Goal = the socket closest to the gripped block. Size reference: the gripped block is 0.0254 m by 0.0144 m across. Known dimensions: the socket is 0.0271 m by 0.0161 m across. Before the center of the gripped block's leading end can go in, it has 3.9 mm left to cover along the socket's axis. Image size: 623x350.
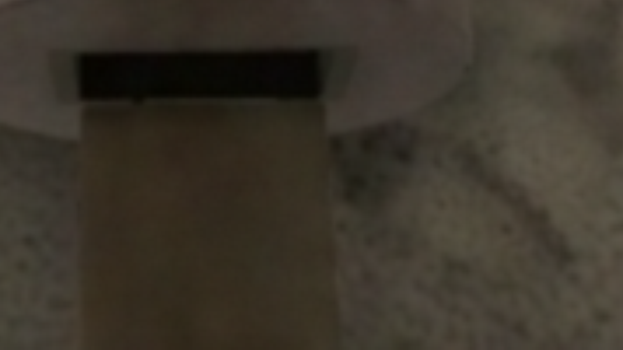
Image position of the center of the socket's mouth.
[202, 76]
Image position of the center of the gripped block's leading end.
[203, 120]
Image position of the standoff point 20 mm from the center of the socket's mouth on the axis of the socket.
[207, 272]
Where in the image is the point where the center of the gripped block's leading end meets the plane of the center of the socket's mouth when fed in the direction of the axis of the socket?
[202, 84]
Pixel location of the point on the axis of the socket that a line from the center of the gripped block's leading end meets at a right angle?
[203, 112]
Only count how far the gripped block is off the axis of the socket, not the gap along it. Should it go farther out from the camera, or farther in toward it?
Farther in toward the camera, 2.7 mm.
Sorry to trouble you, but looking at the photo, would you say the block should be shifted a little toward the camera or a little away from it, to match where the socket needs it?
toward
